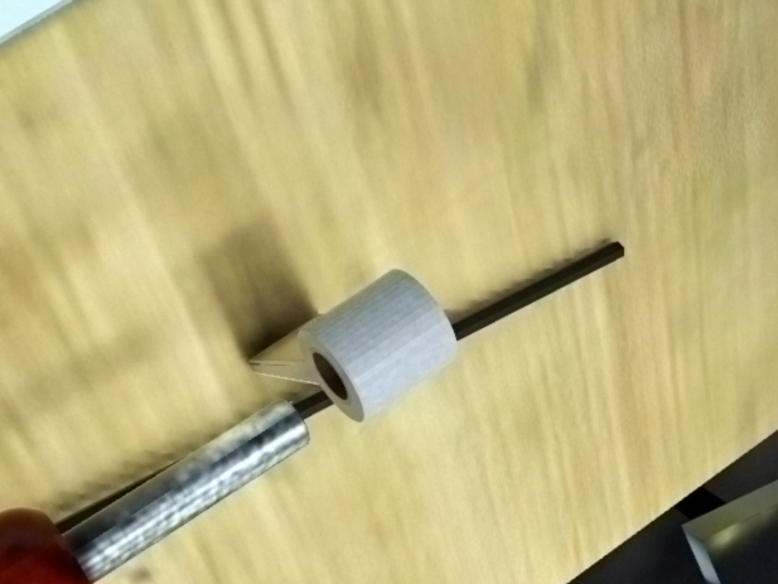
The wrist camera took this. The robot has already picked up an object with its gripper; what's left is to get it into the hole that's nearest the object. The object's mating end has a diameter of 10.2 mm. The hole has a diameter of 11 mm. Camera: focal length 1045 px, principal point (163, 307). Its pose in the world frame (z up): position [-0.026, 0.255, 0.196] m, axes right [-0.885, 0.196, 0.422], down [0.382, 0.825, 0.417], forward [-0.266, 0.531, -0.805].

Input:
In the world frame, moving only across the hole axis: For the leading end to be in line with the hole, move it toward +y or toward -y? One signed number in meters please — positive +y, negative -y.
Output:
-0.0022
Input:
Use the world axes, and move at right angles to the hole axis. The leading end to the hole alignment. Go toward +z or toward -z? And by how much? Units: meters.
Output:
-z, 0.0024 m
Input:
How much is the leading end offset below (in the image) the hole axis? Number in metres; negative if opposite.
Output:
0.0033
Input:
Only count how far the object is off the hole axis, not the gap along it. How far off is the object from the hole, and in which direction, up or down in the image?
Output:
3.3 mm down
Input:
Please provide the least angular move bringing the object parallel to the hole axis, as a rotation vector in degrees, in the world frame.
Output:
[-1, 5, 6]
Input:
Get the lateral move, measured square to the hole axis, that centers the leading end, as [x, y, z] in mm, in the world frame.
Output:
[0.4, -2.2, -2.4]
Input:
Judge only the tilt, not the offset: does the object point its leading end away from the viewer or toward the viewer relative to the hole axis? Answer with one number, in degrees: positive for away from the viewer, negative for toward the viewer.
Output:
7.8
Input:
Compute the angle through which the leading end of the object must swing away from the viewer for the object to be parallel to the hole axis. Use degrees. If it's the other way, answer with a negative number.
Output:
-7.8
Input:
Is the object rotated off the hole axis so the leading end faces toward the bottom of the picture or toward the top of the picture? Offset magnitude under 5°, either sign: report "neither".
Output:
neither
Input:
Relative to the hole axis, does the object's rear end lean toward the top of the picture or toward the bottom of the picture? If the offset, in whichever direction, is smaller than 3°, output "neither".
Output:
neither
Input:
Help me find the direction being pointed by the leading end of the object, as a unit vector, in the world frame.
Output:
[-0.99, -0.07, -0.08]
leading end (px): (293, 420)
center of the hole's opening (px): (330, 376)
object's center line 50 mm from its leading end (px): (69, 563)
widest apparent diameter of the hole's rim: 57 px
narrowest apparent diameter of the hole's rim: 15 px
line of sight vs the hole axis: 75.0°
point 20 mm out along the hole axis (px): (245, 432)
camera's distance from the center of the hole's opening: 20.5 cm
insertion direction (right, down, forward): [0.83, -0.53, 0.16]
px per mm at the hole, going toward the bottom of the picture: 5.2
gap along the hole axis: 0.0109 m
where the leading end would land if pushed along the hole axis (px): (339, 390)
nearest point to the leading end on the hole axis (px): (283, 406)
